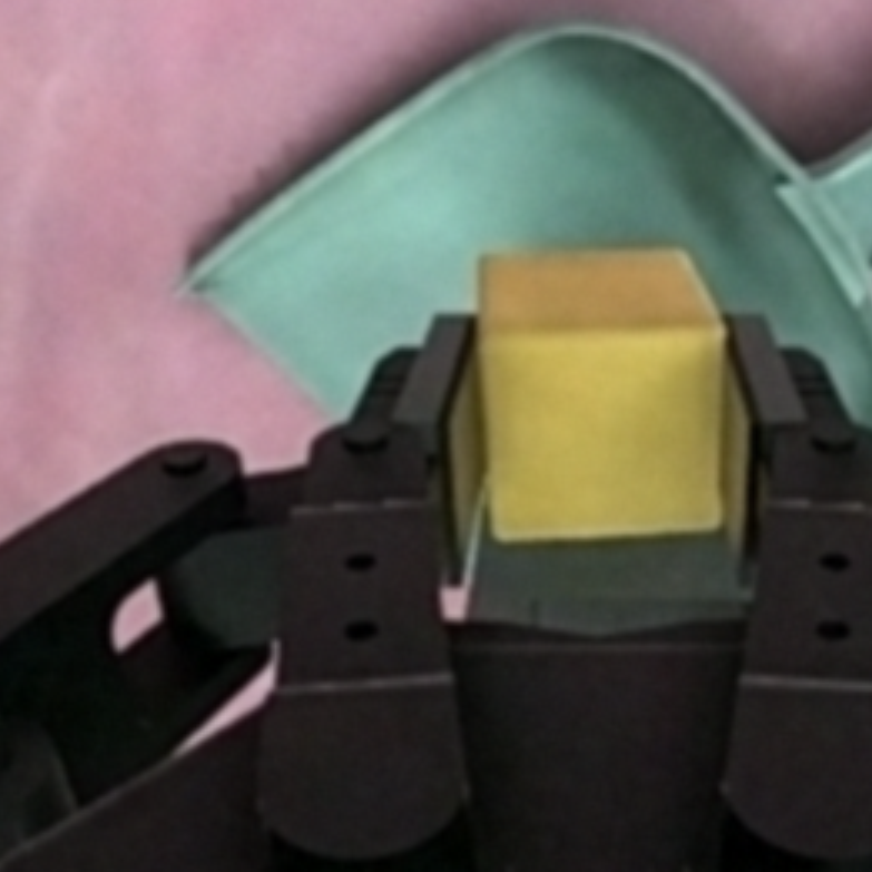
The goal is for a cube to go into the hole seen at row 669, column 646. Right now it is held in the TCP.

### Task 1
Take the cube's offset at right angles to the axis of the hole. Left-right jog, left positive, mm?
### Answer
-7.5 mm
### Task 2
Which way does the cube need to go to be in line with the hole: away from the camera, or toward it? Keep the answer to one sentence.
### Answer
It needs to go toward the camera.
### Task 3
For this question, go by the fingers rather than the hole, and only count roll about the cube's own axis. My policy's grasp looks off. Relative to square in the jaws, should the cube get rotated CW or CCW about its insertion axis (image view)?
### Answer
CW
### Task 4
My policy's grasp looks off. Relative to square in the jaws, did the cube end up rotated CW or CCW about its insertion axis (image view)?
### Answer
CCW
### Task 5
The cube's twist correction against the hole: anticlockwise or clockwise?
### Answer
The twist correction is clockwise.
